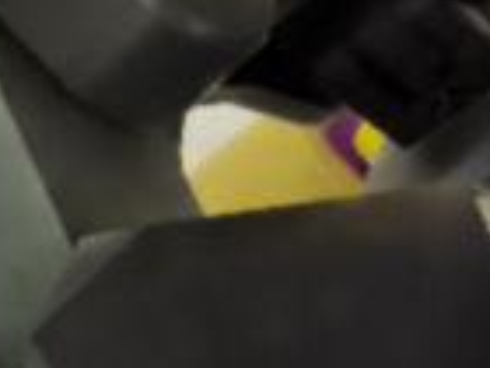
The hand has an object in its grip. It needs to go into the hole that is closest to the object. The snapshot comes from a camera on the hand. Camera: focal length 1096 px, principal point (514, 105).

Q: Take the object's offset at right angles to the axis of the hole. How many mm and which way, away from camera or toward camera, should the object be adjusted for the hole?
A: 5.6 mm away from the camera.
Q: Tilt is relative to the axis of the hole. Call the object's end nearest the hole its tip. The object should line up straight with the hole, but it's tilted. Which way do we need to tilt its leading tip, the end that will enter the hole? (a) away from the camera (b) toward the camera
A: b
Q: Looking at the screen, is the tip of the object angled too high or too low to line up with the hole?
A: Too high
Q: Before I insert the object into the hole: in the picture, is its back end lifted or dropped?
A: Dropped
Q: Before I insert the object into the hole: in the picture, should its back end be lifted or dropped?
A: Lifted
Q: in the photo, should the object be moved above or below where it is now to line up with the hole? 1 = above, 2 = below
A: 1
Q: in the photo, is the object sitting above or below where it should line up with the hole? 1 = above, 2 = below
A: 2
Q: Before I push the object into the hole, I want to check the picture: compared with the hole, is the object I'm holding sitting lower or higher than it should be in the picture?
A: lower
